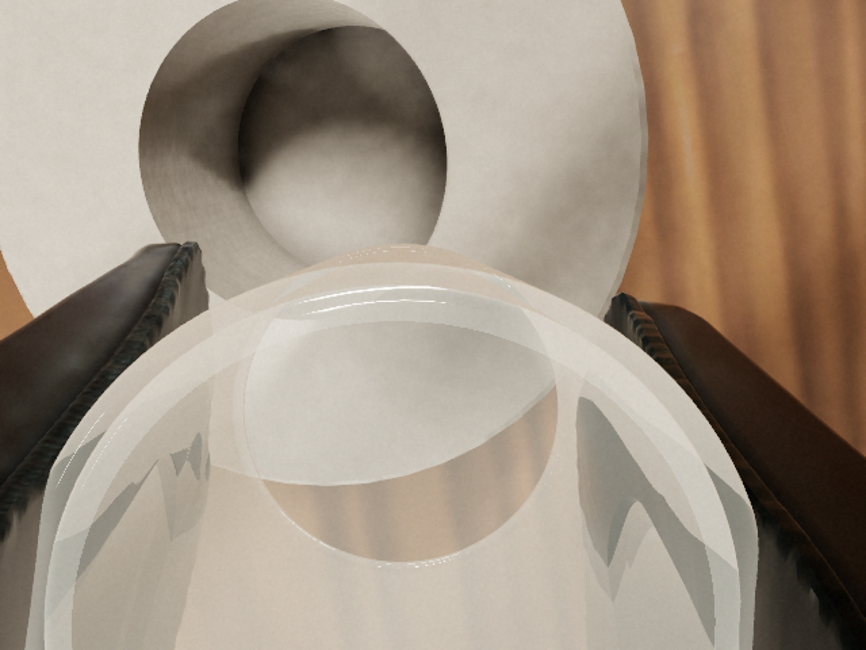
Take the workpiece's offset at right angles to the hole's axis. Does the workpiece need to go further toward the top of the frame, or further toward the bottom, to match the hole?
Further toward the top
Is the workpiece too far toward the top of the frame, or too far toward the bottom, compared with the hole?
Too far toward the bottom
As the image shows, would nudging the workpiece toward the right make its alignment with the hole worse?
Yes
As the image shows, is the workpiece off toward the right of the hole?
Yes
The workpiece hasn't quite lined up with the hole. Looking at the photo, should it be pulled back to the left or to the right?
It should be pulled back to the left.
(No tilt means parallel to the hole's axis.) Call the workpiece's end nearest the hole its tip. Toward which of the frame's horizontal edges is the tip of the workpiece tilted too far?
Toward the bottom edge
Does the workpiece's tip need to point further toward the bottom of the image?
No
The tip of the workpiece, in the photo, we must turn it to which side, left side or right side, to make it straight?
right
